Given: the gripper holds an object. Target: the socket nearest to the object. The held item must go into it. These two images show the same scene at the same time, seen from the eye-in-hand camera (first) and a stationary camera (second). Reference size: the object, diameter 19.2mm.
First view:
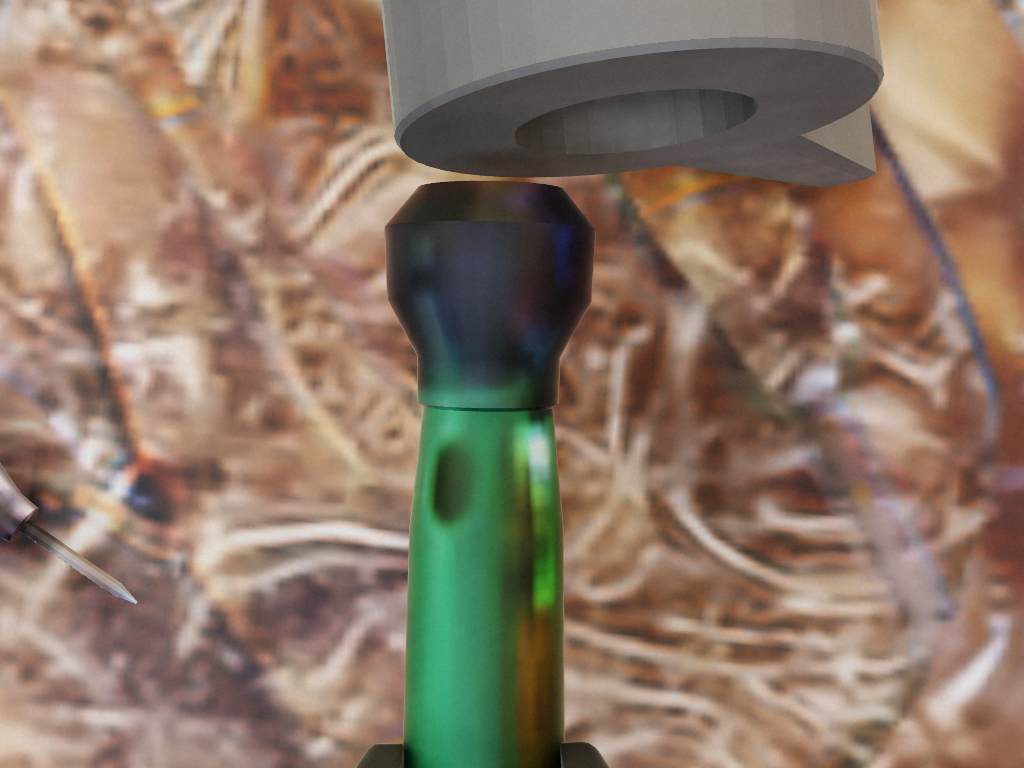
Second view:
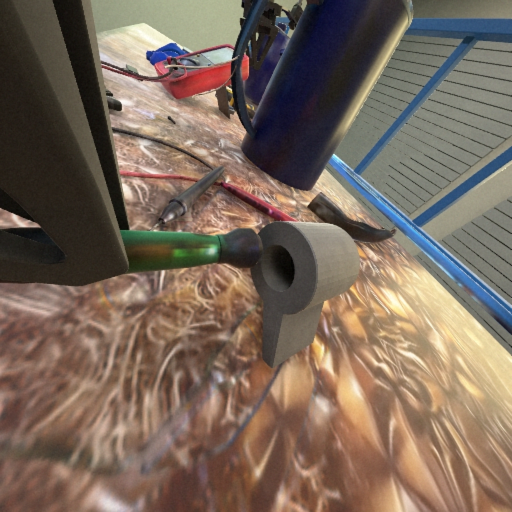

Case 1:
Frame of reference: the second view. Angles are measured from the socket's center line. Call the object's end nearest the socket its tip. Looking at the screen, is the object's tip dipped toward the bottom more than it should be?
Yes
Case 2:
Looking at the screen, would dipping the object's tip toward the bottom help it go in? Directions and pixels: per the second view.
No
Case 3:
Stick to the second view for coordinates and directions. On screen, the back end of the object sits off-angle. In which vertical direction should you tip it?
Down
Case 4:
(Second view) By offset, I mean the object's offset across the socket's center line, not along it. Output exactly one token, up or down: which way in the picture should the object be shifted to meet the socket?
down
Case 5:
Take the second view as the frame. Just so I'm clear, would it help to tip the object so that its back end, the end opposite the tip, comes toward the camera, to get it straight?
Yes
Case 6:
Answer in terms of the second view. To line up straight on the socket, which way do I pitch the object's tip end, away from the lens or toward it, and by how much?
Away from the lens, 8°
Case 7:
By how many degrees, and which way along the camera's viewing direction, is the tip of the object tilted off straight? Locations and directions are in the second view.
8° toward the camera
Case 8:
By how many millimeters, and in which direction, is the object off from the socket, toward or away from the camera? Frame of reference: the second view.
8 mm away from the camera
